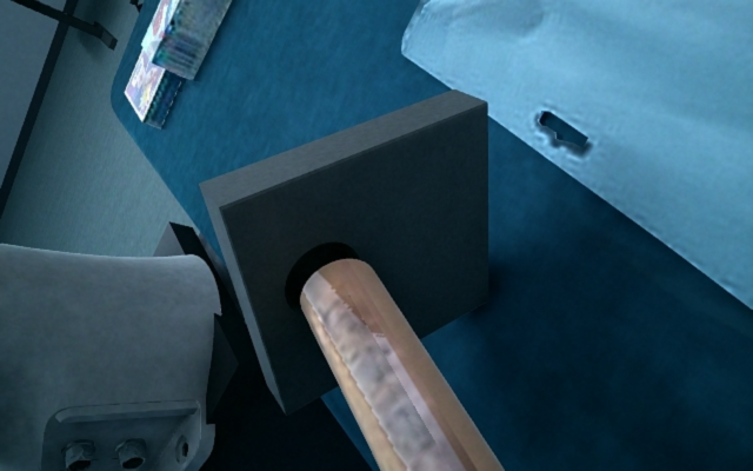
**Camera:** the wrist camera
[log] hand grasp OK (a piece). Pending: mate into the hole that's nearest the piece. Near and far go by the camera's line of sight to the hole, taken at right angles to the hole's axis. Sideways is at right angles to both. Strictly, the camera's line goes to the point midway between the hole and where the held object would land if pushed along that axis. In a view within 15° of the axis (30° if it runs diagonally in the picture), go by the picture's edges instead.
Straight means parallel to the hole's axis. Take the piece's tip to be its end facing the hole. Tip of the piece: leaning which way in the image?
Right
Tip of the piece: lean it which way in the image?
Left
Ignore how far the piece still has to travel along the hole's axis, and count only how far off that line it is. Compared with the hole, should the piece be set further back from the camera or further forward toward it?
Further forward
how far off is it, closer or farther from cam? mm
farther, 2 mm
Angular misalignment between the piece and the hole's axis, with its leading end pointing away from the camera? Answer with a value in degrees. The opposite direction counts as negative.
-6
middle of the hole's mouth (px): (324, 280)
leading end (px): (335, 285)
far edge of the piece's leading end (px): (352, 302)
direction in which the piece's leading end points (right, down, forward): [-0.43, -0.61, 0.67]
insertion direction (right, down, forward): [-0.53, -0.43, 0.73]
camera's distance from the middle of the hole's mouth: 18.2 cm
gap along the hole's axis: 3 mm
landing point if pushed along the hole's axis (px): (330, 280)
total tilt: 12°
